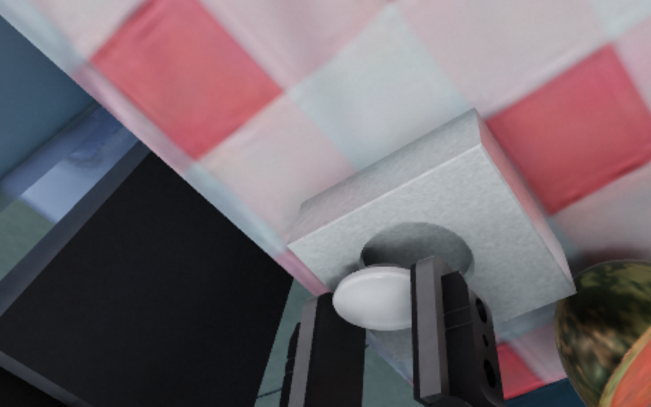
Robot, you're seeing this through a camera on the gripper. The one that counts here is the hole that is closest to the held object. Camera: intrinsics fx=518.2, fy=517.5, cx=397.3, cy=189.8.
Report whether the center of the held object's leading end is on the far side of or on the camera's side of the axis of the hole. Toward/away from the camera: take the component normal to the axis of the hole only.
far side
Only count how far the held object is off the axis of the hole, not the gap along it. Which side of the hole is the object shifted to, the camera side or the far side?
The far side, 4.0 mm.
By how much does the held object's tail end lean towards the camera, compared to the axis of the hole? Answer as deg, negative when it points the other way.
-13
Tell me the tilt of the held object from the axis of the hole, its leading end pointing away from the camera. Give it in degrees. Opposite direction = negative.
-13
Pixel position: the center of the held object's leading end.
(386, 282)
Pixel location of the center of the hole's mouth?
(416, 267)
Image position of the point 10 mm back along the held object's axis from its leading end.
(385, 313)
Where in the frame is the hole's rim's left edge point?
(358, 264)
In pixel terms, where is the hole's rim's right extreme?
(474, 271)
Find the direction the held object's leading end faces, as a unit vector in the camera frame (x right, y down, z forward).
[0.00, -0.73, 0.68]
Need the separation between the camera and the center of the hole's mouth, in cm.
15.2 cm
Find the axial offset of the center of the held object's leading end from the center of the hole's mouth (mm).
2.5 mm
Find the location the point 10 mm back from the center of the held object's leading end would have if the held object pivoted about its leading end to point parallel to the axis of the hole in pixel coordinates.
(383, 307)
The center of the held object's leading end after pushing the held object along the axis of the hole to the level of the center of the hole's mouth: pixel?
(386, 276)
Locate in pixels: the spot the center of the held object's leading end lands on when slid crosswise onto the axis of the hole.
(416, 273)
